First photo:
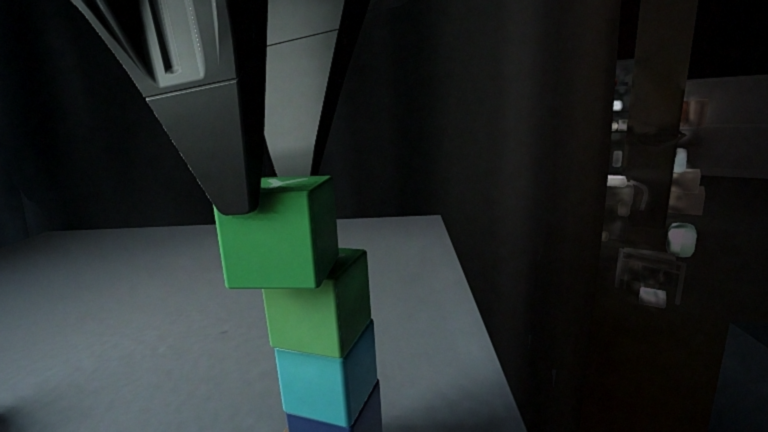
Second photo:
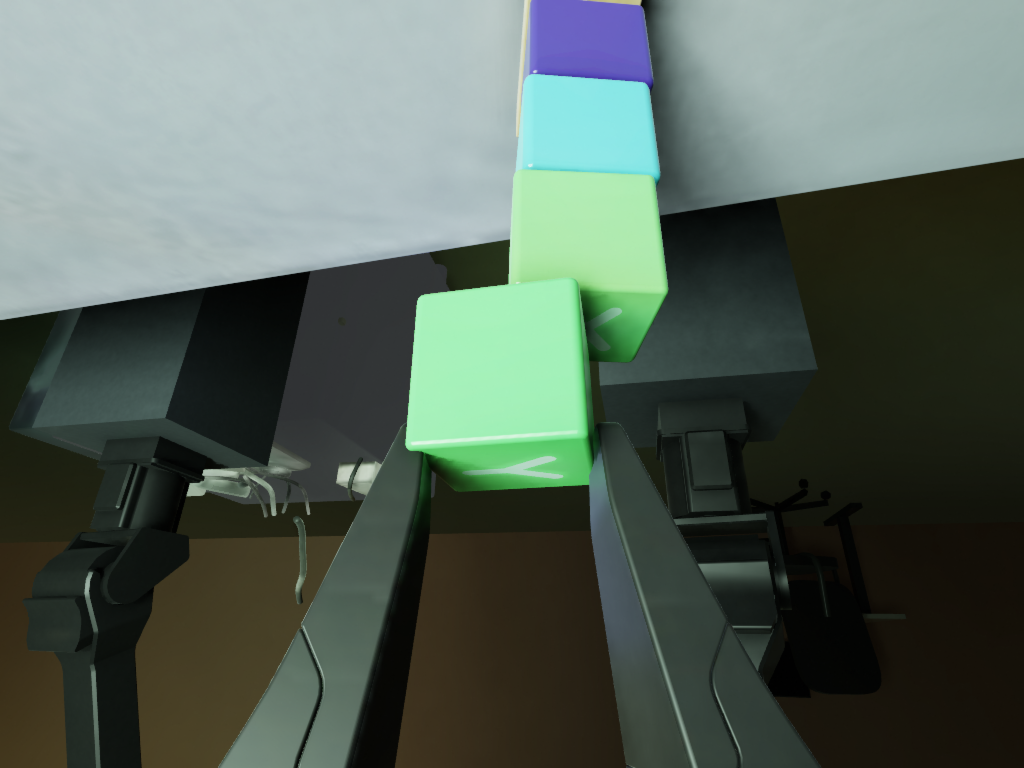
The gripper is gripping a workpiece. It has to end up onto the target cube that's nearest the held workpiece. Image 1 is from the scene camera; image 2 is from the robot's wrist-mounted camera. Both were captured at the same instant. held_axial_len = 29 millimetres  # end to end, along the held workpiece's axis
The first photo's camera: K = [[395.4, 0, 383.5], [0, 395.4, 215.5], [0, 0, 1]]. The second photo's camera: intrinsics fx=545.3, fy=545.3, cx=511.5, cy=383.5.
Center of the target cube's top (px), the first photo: (316, 259)
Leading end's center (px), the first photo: (287, 271)
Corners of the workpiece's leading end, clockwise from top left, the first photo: (223, 290), (262, 256), (340, 255), (319, 290)
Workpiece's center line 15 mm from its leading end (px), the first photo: (282, 227)
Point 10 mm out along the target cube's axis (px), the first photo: (313, 233)
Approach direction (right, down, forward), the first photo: [0.05, 0.96, 0.27]
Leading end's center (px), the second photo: (510, 326)
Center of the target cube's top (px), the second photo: (579, 329)
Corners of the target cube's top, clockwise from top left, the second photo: (510, 284), (672, 291), (633, 365), (506, 360)
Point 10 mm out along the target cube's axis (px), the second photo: (581, 373)
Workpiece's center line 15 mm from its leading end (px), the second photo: (510, 395)
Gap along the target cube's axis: 1.4 mm
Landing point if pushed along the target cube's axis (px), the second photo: (510, 319)
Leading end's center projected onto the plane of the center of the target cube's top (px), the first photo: (288, 275)
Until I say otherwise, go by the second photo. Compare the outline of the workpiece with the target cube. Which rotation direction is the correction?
Clockwise
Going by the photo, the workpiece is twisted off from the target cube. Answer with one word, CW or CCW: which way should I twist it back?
CW
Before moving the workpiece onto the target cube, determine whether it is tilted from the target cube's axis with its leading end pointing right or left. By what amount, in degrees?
1° left
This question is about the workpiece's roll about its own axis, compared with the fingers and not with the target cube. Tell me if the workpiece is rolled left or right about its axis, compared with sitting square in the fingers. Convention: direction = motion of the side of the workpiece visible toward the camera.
Left
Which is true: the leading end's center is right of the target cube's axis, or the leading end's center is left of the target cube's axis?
Left
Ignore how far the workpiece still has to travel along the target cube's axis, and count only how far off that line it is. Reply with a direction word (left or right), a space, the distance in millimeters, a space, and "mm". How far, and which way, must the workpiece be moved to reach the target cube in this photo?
right 14.0 mm
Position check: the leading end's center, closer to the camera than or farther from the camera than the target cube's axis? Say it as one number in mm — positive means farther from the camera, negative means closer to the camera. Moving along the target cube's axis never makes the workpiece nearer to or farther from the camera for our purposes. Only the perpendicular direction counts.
-4.2
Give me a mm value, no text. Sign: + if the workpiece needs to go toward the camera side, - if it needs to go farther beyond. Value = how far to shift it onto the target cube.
-4.2
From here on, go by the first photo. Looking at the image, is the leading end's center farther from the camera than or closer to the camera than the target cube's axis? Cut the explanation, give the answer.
Closer
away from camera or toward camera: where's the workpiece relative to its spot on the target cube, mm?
toward camera, 10.6 mm
